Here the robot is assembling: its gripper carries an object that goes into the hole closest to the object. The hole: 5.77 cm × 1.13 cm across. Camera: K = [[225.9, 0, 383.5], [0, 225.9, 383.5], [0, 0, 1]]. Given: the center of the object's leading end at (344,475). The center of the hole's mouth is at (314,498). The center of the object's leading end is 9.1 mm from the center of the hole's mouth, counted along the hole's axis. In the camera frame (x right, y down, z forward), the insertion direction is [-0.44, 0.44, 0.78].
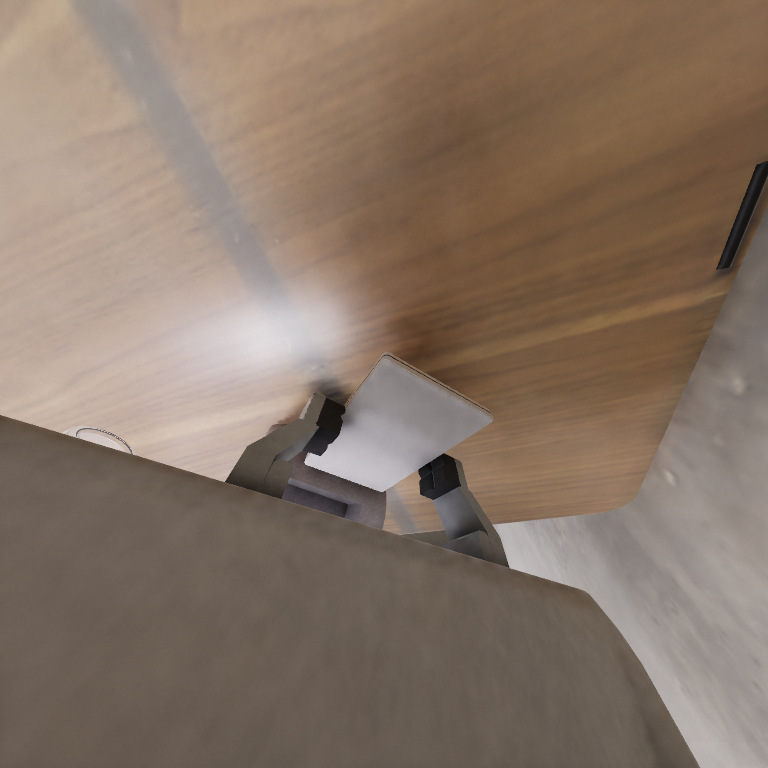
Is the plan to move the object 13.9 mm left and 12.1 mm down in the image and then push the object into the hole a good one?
Not yet. Tilt the object's tail end 10° left and 17° down in the image, pivoting on its leading end. Then make that move, and push it straight in.
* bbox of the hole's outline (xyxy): [258, 470, 362, 524]
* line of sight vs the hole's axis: 11°
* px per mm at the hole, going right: 1.8
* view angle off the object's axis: 36°
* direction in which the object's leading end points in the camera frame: [-0.57, 0.63, 0.53]
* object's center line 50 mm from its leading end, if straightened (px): (381,459)
